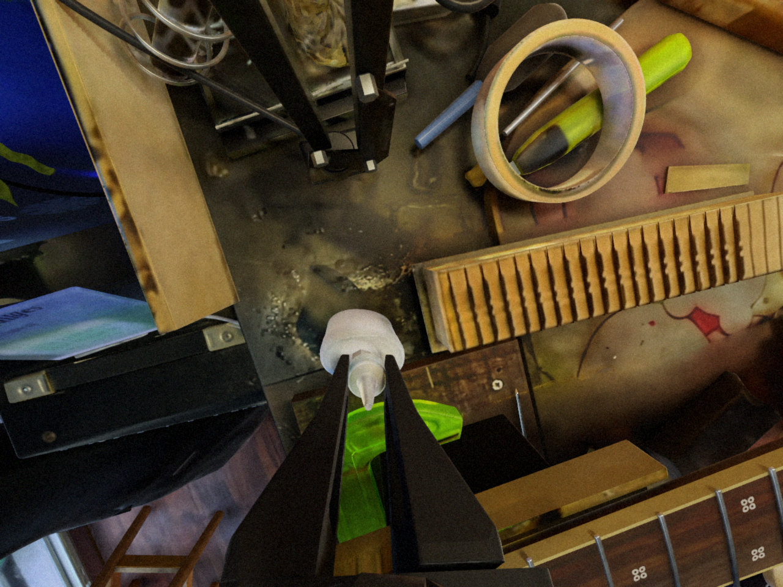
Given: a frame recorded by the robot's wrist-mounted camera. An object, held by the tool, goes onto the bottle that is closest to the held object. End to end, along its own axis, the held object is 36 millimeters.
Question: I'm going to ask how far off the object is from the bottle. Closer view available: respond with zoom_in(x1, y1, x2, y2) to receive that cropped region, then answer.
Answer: zoom_in(320, 320, 430, 430)
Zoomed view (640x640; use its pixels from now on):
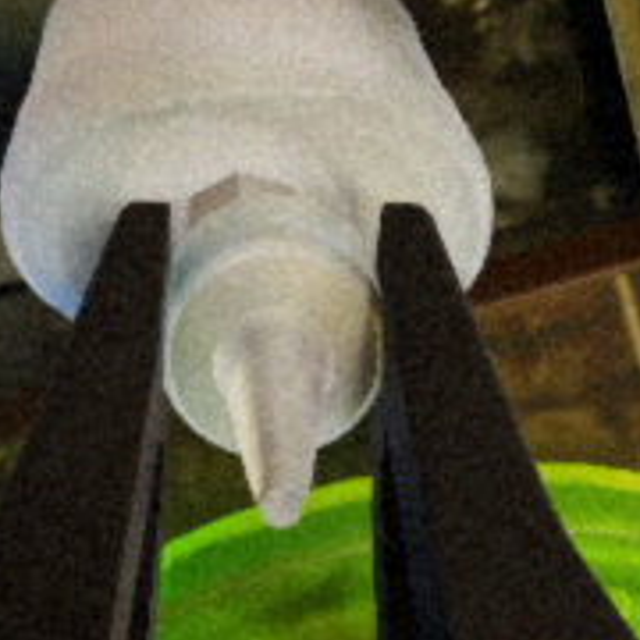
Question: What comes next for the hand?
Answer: Move the object 1.8 mm left and 2.9 mm away from the camera. Then push it straight on.
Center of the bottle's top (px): (246, 271)
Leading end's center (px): (271, 300)
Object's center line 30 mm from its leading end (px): (279, 469)
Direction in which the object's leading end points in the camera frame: [-0.09, -0.12, 0.99]
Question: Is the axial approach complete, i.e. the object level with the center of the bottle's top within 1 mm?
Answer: No
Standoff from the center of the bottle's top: 15.1 mm
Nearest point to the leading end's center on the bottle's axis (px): (250, 339)
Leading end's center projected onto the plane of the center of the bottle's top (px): (266, 235)
